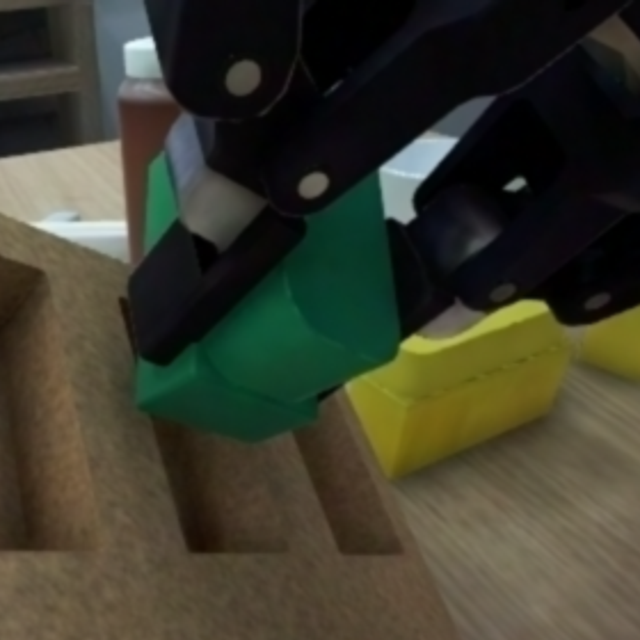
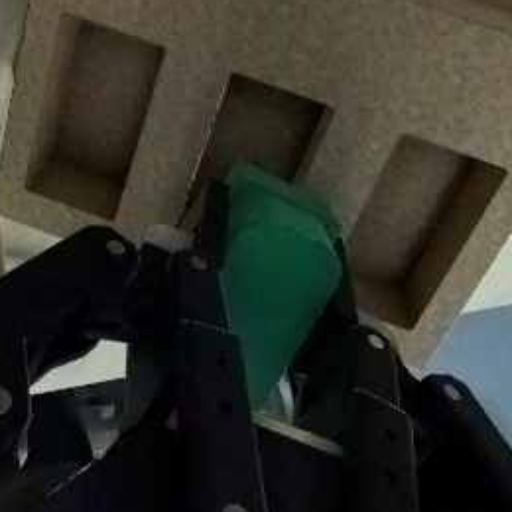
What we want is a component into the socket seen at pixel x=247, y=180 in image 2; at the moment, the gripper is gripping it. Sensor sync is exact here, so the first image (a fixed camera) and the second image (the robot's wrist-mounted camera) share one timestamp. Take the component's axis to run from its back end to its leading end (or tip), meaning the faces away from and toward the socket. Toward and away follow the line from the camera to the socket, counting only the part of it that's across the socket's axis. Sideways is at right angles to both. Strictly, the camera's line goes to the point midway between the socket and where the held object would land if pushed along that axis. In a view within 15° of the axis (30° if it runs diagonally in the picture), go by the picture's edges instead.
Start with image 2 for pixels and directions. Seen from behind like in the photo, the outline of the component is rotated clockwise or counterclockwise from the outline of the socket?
clockwise
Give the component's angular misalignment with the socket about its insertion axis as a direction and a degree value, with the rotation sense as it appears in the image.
clockwise 9 deg
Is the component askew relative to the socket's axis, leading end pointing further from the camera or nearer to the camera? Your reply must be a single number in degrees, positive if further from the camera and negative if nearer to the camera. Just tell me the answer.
13
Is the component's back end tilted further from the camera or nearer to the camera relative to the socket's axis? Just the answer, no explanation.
Nearer
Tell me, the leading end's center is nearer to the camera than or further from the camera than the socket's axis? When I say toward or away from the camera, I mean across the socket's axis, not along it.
Further
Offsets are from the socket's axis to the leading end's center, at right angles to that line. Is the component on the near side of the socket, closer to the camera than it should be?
No
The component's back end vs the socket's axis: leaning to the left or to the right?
Right
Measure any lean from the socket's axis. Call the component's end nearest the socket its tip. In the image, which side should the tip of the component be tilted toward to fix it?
Right
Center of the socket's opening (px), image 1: (201, 420)
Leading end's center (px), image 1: (199, 300)
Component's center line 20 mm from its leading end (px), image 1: (262, 255)
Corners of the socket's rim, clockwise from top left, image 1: (116, 295), (210, 327), (291, 554), (187, 553)
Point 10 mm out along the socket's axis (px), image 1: (231, 397)
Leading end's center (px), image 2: (233, 269)
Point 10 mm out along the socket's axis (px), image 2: (243, 196)
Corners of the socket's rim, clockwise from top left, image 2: (229, 70), (336, 108), (262, 277), (169, 243)
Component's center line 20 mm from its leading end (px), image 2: (239, 300)
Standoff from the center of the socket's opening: 14.2 mm
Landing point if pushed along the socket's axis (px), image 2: (239, 243)
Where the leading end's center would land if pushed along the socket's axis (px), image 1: (160, 336)
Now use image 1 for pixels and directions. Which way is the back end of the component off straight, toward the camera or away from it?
Toward the camera, by 14°.
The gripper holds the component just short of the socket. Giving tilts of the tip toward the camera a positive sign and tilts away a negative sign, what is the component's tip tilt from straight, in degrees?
-14°
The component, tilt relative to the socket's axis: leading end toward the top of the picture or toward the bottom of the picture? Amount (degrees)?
6° up
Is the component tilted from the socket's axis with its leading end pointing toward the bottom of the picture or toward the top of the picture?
Up
